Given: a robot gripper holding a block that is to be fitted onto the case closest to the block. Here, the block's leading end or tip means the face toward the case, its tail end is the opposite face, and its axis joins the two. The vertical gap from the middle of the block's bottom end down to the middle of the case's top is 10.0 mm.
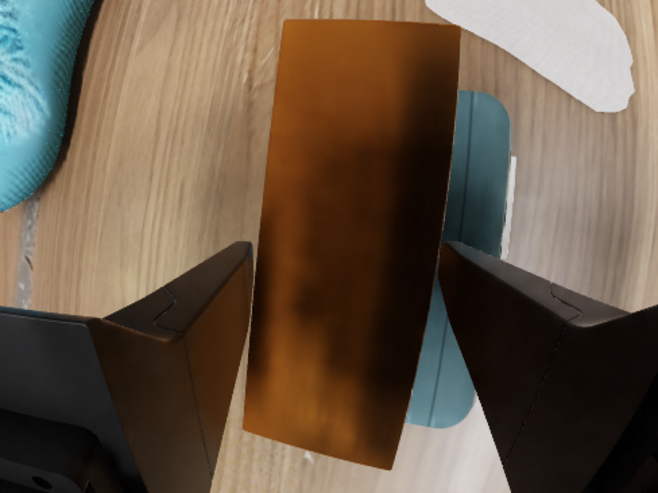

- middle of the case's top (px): (378, 251)
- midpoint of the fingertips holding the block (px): (339, 262)
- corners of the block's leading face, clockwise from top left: (329, 60), (460, 69), (410, 401), (293, 374)
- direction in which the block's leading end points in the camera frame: [0.33, -0.04, 0.94]
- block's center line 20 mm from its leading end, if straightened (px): (359, 233)
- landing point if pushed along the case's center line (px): (380, 235)
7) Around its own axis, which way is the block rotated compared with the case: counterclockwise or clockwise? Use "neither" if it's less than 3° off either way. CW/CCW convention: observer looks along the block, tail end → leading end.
neither
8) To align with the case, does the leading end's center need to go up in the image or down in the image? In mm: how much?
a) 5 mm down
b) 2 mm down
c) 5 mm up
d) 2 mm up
a
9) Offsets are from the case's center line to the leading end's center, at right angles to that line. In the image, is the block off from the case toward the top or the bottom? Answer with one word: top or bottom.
top
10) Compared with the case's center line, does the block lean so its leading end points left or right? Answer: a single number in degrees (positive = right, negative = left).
-1
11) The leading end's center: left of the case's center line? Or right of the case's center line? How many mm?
1 mm right
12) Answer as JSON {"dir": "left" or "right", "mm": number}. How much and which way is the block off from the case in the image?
{"dir": "right", "mm": 1}
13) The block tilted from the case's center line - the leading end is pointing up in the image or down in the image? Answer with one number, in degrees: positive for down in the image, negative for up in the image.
-8
